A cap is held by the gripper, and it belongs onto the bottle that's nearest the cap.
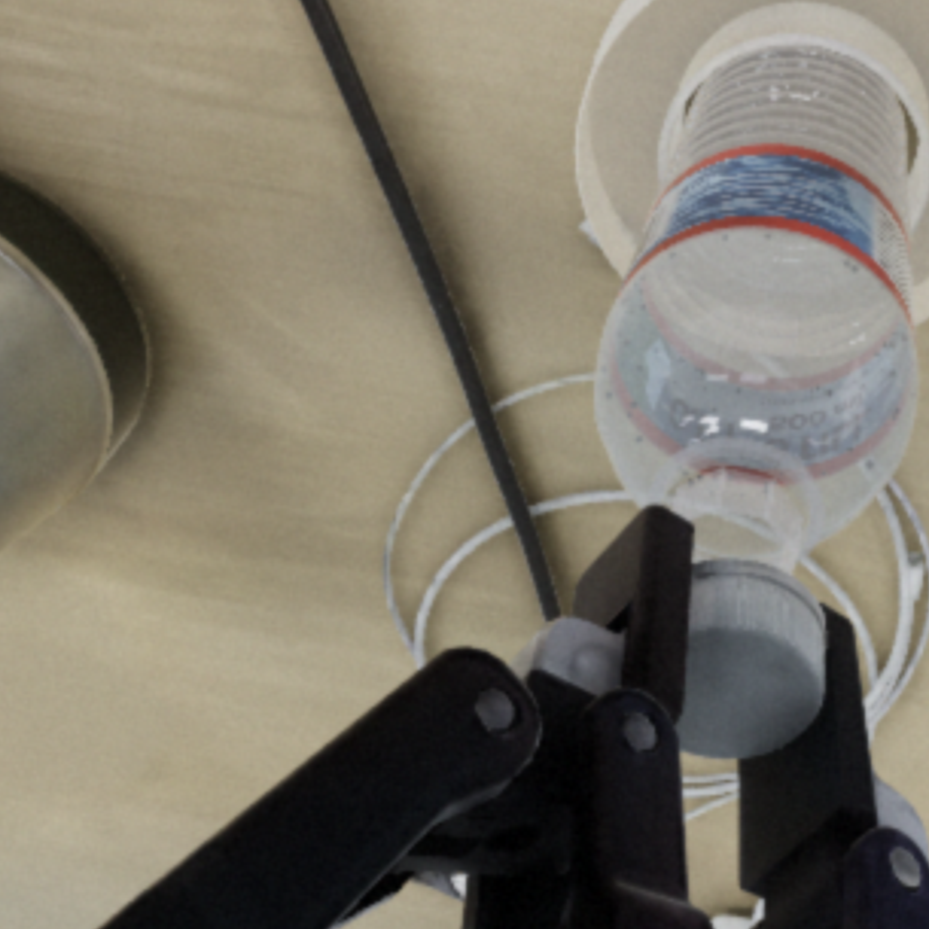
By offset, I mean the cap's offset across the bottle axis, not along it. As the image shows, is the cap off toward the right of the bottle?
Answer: Yes
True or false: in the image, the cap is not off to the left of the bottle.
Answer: True
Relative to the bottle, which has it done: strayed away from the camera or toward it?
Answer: toward
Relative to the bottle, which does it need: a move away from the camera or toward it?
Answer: away
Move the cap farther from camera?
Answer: Yes
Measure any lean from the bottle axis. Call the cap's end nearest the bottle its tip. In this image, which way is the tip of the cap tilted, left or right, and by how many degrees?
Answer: Left, 4.9 degrees
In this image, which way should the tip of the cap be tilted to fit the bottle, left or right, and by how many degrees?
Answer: Right, 4.9 degrees
